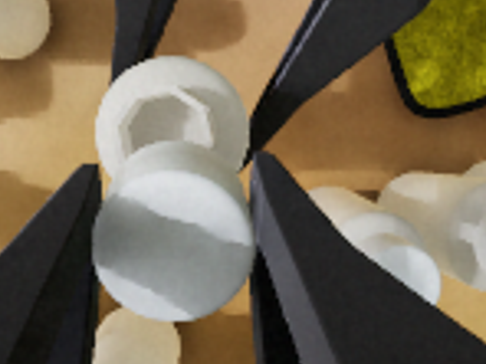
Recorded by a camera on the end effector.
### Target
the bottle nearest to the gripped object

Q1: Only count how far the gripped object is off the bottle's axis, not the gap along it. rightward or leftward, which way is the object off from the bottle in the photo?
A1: rightward
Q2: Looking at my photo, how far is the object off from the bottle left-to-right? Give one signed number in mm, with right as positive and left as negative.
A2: +3 mm
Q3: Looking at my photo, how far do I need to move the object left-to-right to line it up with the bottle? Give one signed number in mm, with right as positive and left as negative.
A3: -3 mm
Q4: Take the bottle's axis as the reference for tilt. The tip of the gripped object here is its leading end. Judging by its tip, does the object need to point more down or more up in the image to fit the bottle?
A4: down
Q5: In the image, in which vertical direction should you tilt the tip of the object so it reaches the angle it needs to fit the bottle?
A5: Down
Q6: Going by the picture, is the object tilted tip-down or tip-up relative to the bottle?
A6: tip-up
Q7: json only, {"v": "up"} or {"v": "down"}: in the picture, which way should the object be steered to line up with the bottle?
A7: {"v": "up"}
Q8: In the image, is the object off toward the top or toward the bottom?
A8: Bottom
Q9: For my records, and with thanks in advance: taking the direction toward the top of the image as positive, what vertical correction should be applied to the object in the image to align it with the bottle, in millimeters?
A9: +13 mm
